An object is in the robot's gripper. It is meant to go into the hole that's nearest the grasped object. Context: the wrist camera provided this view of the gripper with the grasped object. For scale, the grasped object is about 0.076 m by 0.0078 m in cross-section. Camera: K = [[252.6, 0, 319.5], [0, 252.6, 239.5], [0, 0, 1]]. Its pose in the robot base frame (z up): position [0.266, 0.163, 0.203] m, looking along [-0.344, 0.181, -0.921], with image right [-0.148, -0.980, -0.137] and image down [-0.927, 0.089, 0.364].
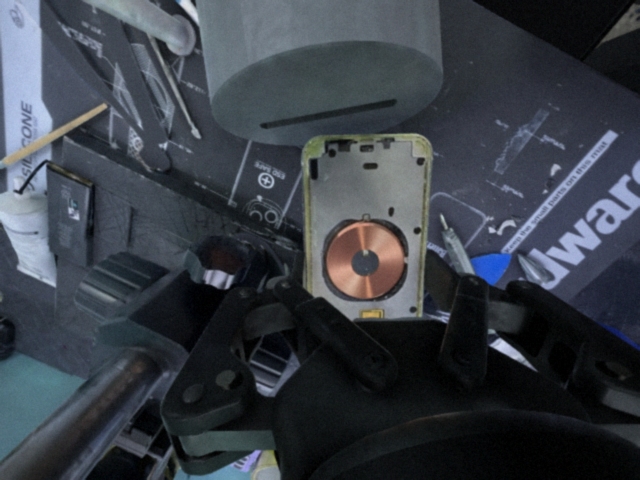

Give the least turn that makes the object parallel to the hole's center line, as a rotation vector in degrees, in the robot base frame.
[2, 5, 6]
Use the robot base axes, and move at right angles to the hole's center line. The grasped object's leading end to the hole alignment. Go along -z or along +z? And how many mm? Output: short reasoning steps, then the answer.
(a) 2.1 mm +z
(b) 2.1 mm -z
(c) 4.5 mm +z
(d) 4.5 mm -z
Move right ≈ -22.3 mm, along [-0.01, -1.00, -0.03]
Move to the far side ≈ -3.9 mm, along [-0.25, 0.04, -0.97]
z: -22.3 × -0.03 + -3.9 × -0.97 = 4.5 mm
Answer: c
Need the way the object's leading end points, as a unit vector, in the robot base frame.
[0.98, -0.11, -0.17]
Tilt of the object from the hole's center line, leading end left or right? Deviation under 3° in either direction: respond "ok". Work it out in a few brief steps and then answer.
Leading end at (367, 134)
50 mm back along its center line: (365, 221)
If it were straight, that would be at (374, 221)
The difference has a component of 8.9 px left
At about 1.69 px/mm, that's 8.9 / 1.69 = 5.3 mm
Its tail end leans asin(5.3 / 50) = 6° that way, so its leading end points right
Answer: Right
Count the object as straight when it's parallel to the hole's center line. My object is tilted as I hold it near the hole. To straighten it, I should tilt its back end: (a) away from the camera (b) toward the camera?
b
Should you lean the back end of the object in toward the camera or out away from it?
toward
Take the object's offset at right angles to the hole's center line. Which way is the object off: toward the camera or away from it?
Away from the camera, 3.9 mm.
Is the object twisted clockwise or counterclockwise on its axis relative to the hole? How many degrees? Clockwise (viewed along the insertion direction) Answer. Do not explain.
9° clockwise
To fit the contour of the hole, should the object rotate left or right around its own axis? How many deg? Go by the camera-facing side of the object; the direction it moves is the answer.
9° left
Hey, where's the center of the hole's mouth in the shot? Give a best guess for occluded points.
(325, 115)
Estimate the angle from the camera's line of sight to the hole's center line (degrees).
70
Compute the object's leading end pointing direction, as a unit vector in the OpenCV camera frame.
[-0.02, -0.98, -0.20]
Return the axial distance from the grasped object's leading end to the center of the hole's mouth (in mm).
12.9
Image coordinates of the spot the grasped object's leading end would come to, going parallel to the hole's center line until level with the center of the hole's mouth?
(365, 111)
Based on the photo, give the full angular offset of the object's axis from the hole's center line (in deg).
8
